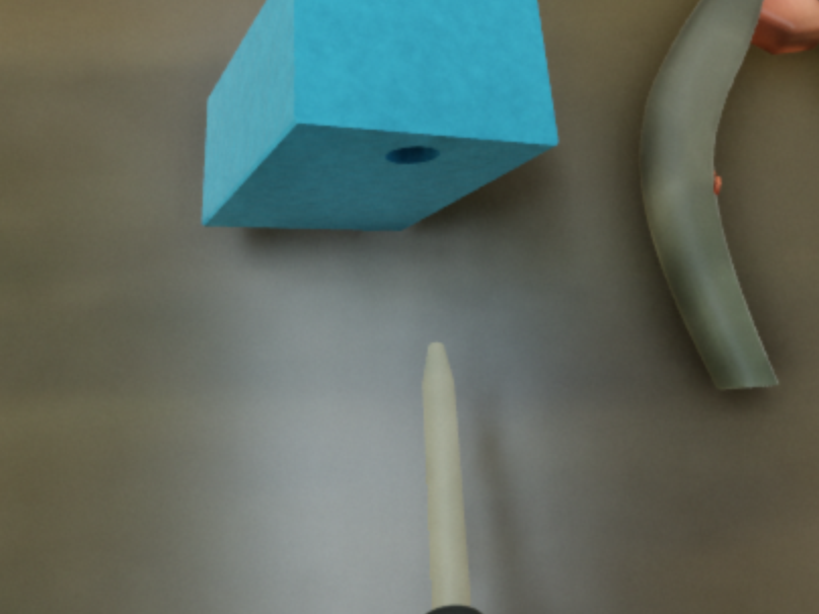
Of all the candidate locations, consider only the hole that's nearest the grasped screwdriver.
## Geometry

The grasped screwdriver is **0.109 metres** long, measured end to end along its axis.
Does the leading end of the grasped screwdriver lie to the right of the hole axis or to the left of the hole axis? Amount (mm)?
2 mm right
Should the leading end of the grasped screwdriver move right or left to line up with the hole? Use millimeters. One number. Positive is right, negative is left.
-2
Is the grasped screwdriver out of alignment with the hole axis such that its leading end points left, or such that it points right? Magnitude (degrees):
0.9 degrees right
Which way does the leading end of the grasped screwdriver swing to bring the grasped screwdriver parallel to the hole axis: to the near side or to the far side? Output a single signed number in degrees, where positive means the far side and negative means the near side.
-25.6
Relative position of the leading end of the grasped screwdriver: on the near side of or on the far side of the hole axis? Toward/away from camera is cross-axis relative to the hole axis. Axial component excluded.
Far side
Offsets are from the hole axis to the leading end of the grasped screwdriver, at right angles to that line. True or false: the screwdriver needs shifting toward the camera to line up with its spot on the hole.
True
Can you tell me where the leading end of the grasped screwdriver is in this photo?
[436, 346]
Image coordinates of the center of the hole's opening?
[412, 155]
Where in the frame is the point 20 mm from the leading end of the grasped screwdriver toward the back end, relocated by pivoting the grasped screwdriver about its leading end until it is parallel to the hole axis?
[447, 495]
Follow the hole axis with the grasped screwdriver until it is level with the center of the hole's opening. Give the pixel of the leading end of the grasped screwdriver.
[422, 161]
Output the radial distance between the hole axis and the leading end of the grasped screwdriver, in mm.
4
